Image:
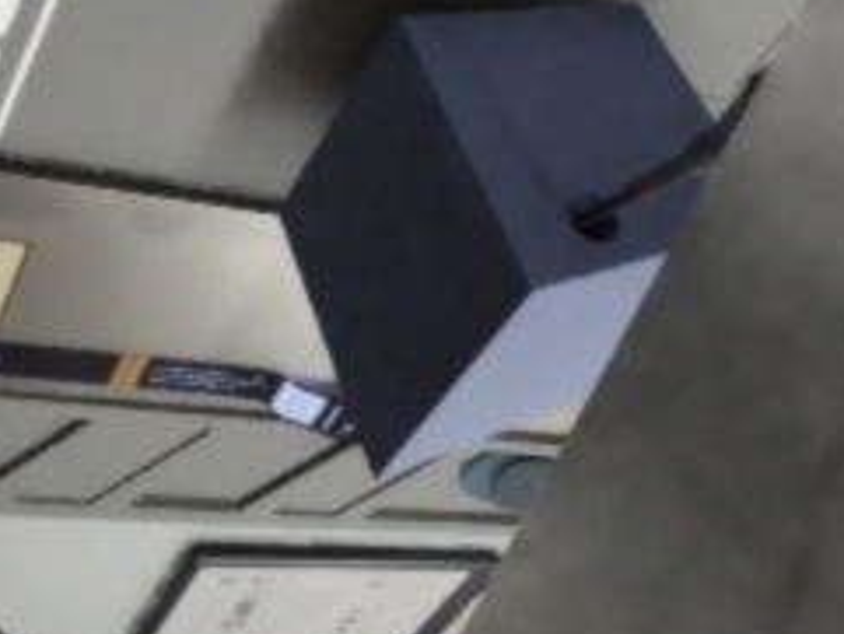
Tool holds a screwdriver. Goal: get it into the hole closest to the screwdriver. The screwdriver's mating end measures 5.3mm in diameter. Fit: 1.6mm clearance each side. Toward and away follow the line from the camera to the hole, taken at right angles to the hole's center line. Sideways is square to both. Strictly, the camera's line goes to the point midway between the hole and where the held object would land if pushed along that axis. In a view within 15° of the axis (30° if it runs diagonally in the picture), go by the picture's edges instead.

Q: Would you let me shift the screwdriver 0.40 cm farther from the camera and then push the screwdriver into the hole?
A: No. Tilt the screwdriver's back end 11.2° left and 16.9° farther from the camera, pivoting on its leading end. Then make that move, and guide it straight in.
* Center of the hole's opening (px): (592, 215)
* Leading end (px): (573, 224)
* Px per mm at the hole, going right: 7.4

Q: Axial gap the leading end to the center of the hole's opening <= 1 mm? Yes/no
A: Yes
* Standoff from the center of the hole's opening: 0.03 cm
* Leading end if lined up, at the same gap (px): (593, 214)
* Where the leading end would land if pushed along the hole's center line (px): (573, 226)
